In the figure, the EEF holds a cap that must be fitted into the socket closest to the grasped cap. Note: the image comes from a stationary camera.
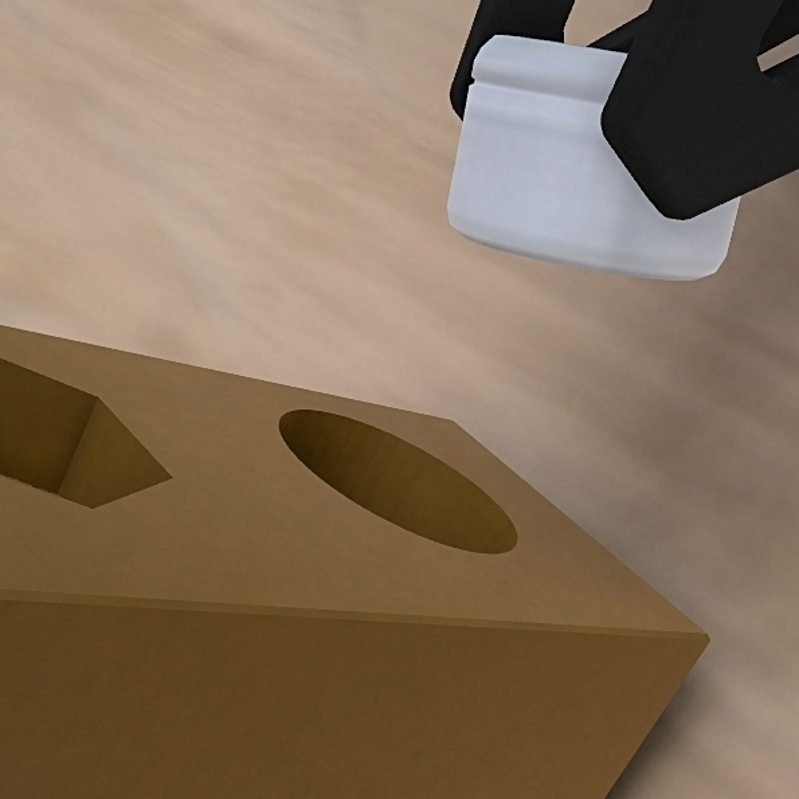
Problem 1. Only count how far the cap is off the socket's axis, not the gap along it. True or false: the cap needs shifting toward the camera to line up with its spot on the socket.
False

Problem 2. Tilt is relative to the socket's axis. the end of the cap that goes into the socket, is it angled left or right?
right

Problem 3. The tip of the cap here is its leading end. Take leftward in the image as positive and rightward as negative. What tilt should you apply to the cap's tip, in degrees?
17.2°

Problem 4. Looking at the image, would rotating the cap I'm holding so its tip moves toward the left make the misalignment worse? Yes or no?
No

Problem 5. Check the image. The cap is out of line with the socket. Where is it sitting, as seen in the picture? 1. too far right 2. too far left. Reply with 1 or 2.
1
